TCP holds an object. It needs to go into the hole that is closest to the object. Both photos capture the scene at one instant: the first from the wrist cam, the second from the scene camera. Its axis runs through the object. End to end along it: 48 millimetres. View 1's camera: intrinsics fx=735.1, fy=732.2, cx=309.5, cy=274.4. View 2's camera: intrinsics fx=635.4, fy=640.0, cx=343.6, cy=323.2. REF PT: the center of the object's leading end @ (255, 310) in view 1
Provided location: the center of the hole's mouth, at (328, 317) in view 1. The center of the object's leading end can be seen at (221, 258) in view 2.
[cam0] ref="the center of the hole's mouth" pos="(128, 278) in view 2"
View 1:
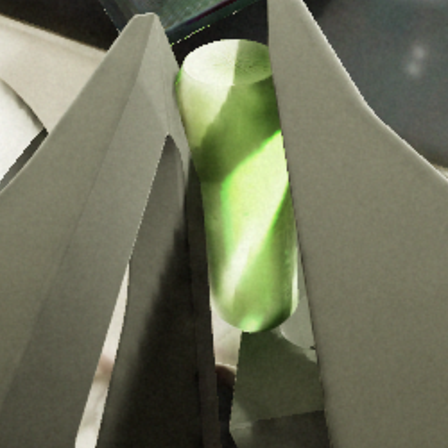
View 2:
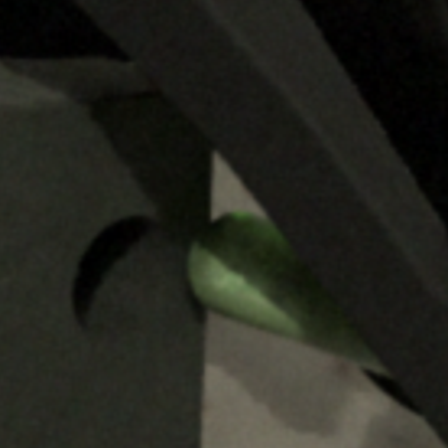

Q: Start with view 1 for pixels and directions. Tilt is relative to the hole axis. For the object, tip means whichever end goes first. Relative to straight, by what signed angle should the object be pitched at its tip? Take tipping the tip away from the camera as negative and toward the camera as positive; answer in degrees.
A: +14°
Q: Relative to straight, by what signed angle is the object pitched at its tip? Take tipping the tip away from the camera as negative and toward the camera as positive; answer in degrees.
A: -14°
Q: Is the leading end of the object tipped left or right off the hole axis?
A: left
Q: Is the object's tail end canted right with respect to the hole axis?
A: yes
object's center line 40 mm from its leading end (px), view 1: (238, 113)
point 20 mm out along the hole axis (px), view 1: (298, 223)
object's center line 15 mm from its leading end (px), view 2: (301, 282)
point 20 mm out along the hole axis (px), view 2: (265, 334)
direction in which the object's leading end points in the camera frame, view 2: [-0.75, -0.25, 0.61]
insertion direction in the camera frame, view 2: [-0.88, -0.33, 0.35]
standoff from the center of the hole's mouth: 5.1 mm
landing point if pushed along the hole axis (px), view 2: (190, 247)
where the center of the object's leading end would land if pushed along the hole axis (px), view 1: (264, 332)
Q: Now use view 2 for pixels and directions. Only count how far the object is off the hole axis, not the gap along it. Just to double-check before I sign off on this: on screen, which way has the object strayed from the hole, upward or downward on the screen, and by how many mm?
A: Upward, 6.5 mm
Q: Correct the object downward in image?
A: Yes
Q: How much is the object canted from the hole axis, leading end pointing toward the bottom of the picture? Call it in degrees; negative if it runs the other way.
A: +2
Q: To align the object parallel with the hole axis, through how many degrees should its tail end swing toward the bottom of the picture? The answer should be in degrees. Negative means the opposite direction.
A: +2
